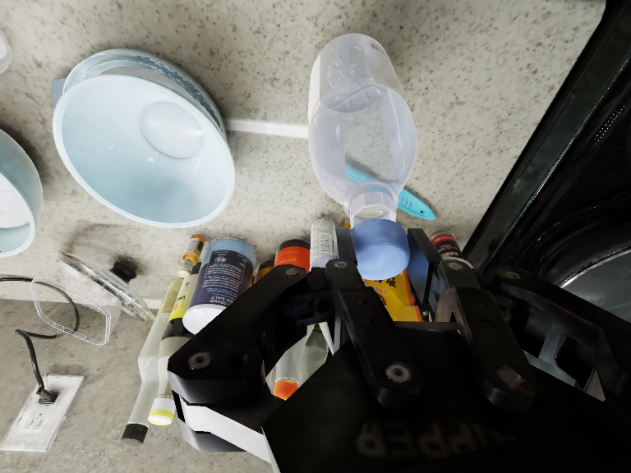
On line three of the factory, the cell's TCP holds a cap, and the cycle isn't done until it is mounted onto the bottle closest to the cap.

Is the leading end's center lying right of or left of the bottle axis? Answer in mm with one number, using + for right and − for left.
-0.4
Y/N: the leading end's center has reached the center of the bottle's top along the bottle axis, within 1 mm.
no
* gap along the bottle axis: 17.0 mm
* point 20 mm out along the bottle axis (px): (377, 247)
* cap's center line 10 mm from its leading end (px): (377, 255)
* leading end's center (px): (375, 240)
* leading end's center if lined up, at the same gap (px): (376, 243)
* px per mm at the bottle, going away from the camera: 1.3
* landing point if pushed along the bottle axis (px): (372, 219)
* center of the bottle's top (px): (373, 221)
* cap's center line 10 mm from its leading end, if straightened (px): (377, 254)
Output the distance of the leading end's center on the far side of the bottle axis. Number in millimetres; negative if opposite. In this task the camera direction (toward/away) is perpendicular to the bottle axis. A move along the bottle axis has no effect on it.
-2.0
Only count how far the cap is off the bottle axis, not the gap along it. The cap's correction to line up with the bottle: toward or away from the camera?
Away
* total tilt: 2 degrees
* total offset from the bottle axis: 2.0 mm
